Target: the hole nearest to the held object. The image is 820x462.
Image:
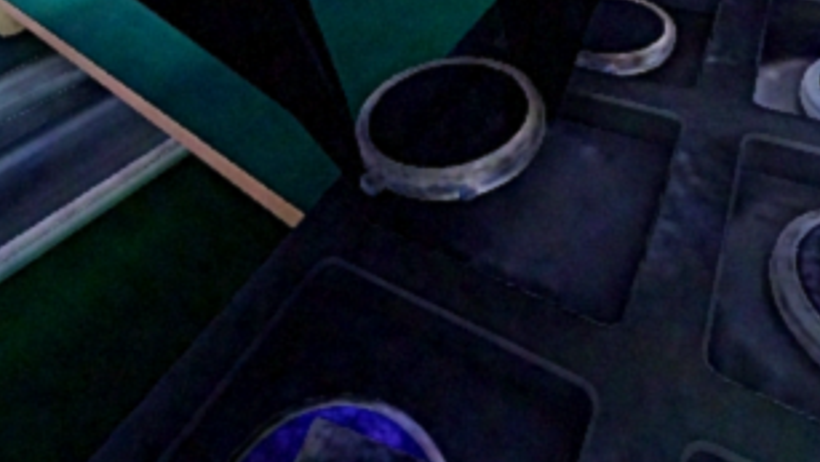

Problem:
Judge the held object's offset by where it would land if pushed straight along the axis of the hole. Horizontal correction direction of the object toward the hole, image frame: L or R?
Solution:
R

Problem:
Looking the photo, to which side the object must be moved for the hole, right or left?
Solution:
Right

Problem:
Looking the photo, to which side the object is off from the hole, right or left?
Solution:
Left

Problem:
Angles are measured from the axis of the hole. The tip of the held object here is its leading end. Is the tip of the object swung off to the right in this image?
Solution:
Yes.

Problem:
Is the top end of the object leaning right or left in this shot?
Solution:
Left.
